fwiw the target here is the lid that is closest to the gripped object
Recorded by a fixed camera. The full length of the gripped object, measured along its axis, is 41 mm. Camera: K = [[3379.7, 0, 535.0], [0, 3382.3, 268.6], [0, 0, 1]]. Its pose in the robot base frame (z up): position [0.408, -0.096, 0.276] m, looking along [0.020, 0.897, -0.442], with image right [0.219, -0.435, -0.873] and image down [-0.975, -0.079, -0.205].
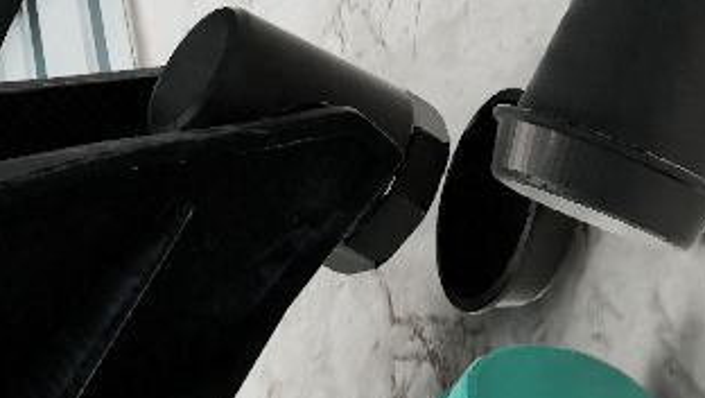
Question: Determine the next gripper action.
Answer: Swing the gripped object's tail end 16 degrees toward the bottom of the picture and 3 degrees away from the viewer, pivoting on its leading end. Move the gripped object 2.7 mm toward the top of the picture and 18.3 mm toward the viewer. Then push it straight in.
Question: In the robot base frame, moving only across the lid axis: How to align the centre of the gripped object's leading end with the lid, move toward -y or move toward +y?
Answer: -y
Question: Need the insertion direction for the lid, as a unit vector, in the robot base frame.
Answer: [0.00, 0.00, -1.00]
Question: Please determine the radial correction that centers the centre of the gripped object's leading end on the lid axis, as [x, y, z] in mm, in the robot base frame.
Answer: [2.0, -18.4, 0.0]
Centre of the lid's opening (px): (486, 199)
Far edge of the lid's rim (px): (445, 189)
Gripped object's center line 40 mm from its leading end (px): (194, 73)
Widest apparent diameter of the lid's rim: 201 px
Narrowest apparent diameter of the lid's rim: 85 px
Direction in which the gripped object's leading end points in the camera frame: [0.76, 0.46, 0.47]
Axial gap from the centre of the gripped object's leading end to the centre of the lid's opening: 8.1 mm
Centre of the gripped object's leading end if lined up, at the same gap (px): (441, 188)
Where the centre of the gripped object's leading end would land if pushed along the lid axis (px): (436, 204)
